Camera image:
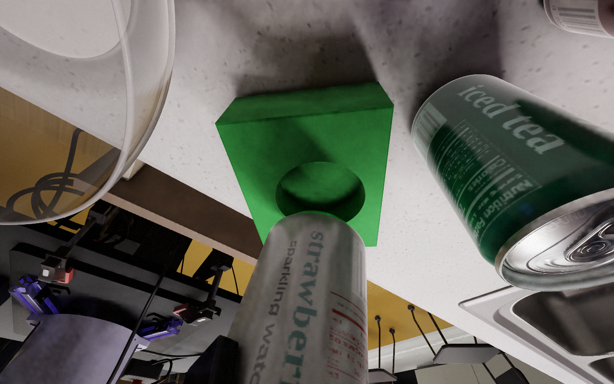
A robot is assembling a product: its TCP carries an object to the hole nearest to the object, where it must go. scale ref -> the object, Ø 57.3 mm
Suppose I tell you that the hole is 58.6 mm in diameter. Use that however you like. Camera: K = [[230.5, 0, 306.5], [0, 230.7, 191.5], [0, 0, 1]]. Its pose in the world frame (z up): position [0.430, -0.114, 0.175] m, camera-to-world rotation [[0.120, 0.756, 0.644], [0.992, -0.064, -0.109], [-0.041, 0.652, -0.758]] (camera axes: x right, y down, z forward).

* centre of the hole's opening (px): (319, 199)
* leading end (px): (317, 237)
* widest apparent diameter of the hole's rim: 90 px
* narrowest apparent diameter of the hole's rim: 66 px
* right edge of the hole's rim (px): (364, 199)
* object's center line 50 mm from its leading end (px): (301, 324)
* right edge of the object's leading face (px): (356, 242)
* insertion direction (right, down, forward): [0.04, -0.65, 0.76]
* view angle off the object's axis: 51 degrees
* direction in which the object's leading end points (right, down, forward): [0.18, -0.62, 0.76]
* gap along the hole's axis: 23 mm
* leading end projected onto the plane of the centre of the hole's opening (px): (317, 210)
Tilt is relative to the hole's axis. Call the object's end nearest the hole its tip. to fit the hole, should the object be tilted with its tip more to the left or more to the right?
left
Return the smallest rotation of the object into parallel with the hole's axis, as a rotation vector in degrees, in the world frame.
[-8, 2, 0]
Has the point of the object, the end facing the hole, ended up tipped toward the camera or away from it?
Away from it
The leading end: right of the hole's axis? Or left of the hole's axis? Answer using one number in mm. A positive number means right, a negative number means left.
-1
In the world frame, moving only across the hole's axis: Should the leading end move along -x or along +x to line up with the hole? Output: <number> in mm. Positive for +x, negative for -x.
-10
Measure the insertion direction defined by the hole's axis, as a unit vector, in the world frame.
[0.00, 0.00, -1.00]
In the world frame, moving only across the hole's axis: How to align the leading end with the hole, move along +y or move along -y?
+y
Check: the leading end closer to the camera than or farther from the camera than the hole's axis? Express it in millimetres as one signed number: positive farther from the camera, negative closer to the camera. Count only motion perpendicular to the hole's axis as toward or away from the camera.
10
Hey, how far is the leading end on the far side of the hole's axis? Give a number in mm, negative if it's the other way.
10
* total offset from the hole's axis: 10 mm
